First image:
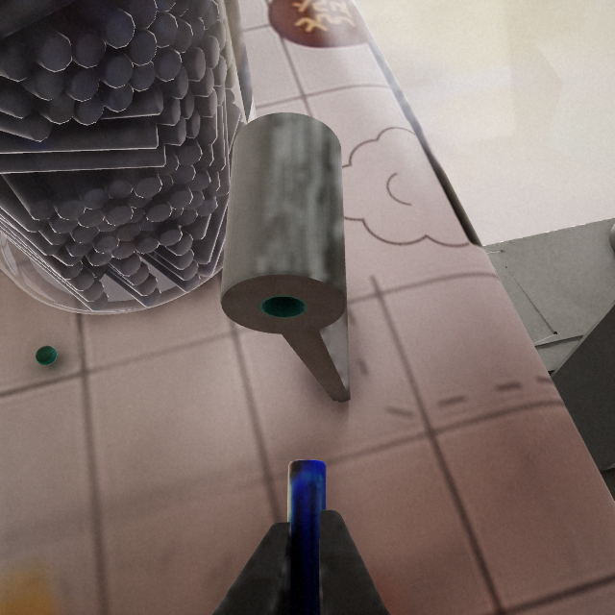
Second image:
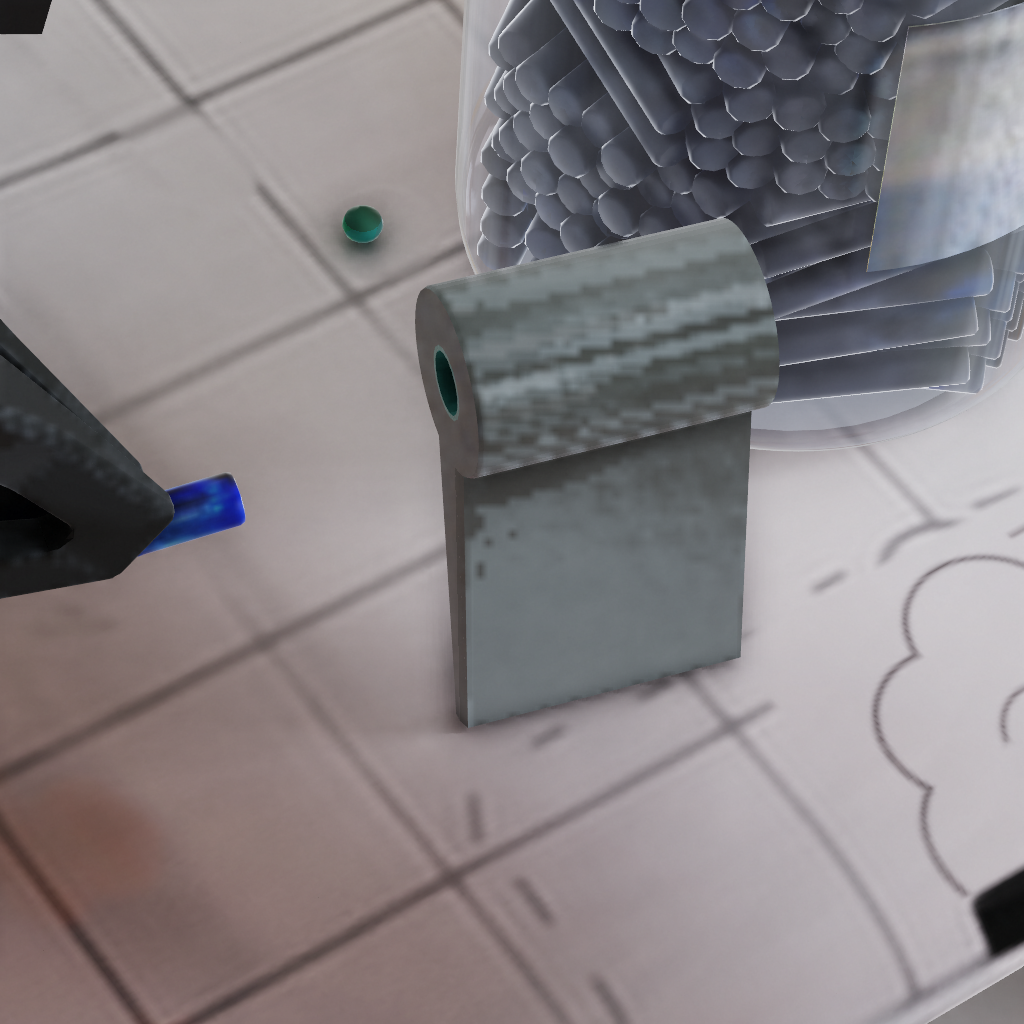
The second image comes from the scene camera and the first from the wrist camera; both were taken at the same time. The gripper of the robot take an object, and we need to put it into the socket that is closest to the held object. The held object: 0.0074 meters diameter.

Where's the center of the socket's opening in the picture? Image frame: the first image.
[283, 307]
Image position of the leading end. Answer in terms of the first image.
[307, 461]
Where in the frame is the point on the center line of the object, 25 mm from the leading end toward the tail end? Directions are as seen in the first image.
[306, 604]
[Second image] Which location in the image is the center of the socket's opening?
[446, 383]
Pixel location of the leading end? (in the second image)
[239, 496]
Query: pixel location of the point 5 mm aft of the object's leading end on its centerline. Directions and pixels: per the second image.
[203, 507]
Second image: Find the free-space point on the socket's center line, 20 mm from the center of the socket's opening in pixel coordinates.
[304, 416]
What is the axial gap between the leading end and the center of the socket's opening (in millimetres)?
30 mm
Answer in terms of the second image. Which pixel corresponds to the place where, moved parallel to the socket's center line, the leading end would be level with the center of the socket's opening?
[455, 444]
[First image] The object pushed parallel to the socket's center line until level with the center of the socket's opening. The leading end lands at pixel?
[307, 323]
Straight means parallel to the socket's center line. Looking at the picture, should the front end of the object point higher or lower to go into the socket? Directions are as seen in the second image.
lower
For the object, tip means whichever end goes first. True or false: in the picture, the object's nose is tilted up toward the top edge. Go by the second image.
True
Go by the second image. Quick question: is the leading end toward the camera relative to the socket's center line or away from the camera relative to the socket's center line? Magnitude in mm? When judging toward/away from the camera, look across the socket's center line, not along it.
Away, 3 mm
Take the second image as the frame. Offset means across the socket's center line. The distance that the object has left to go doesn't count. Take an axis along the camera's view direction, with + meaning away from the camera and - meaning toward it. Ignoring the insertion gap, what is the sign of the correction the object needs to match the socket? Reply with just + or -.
-
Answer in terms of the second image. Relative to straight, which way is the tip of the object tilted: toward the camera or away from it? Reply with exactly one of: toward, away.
toward
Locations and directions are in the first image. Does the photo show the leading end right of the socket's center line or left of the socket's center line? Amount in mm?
Right, 5 mm
